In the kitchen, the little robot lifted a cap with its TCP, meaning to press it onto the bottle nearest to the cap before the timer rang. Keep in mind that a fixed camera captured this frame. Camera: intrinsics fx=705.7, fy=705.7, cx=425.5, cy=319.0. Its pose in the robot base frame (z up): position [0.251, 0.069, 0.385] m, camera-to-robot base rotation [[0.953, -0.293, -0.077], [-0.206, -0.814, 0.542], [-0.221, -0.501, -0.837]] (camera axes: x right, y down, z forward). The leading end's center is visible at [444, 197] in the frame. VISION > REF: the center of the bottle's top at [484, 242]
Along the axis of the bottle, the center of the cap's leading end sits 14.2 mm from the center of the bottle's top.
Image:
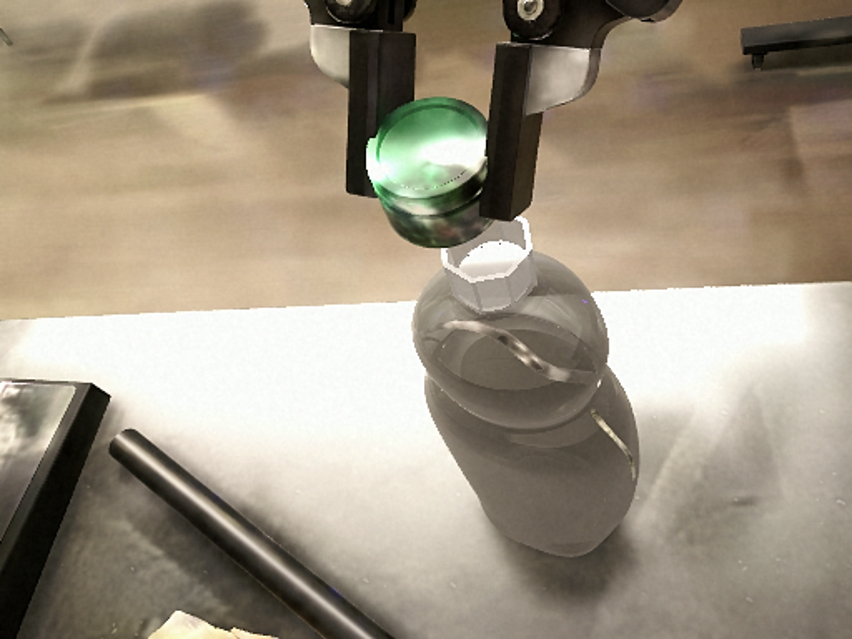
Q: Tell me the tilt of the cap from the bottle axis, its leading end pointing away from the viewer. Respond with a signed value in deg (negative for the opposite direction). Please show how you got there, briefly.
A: If it were straight, the cap would be seen about 42° from end-on
It's seen about 38° from end-on
Its tail end leans 42 - 38 = 4° toward the viewer, so its leading end points away from the viewer
Answer: 4

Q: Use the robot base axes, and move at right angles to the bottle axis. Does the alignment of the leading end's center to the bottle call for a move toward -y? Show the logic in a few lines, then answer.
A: Move to the right ≈ 6.9 mm, along [1.00, -0.03, 0.00]
Move away from the viewer ≈ -6.3 mm, along [0.03, 1.00, 0.00]
y: 6.9 × -0.03 + -6.3 × 1.0 = -6.5 mm
Answer: Yes

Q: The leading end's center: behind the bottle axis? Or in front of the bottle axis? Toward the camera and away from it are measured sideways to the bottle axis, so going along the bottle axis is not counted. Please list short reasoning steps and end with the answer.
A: Leading end at [444, 197], bottle at [484, 242]
Gap along the axis ≈ 14.2 mm
Pushed straight on, it lands at [454, 231]
Its miss has a component of 18.8 px away from the viewer
Scale that way ≈ 2.97 px/mm
Offset = 18.8 / 2.97 = 6.3 mm
Answer: Behind

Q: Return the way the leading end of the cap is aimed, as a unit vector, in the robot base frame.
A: [-0.01, 0.07, -1.00]

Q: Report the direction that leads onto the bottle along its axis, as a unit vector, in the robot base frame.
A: [0.00, 0.00, -1.00]
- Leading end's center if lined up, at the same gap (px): [476, 208]
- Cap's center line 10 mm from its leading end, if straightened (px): [435, 170]
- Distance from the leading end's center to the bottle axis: 9.4 mm
